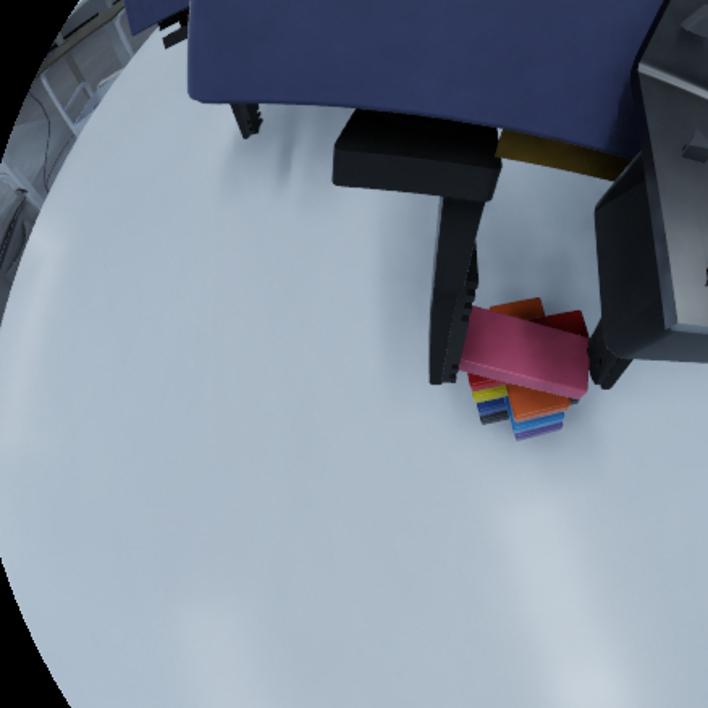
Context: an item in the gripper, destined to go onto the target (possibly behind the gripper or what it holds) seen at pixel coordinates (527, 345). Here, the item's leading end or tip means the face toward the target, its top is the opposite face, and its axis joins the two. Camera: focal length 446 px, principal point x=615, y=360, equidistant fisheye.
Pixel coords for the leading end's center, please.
x=518, y=356
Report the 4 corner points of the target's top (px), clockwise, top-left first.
x=458, y=331, x=581, y=307, x=597, y=359, x=469, y=387
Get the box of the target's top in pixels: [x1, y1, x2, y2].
[458, 307, 597, 387]
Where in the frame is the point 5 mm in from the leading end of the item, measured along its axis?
x=522, y=349
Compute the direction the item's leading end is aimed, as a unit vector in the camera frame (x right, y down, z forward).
[-0.43, 0.43, 0.79]
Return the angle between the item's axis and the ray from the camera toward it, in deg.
31 degrees
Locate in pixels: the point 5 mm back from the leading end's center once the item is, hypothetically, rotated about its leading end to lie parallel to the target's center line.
x=518, y=350
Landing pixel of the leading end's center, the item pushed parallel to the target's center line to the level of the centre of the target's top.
x=518, y=365
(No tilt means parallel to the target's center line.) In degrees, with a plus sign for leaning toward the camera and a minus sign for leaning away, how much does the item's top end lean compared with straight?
-5°
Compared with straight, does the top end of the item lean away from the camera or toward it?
away
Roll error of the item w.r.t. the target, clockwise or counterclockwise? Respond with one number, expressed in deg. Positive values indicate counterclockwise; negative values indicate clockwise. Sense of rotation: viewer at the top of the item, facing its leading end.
-22
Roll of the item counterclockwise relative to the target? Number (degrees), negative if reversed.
-22
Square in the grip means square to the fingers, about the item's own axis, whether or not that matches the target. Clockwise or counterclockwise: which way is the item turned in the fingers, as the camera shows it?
clockwise
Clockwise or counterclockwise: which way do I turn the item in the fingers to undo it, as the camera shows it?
counterclockwise
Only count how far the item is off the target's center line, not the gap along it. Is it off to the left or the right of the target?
left
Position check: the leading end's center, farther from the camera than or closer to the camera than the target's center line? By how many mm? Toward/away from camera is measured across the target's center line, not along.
Closer, 7.4 mm
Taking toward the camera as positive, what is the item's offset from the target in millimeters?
7.4 mm
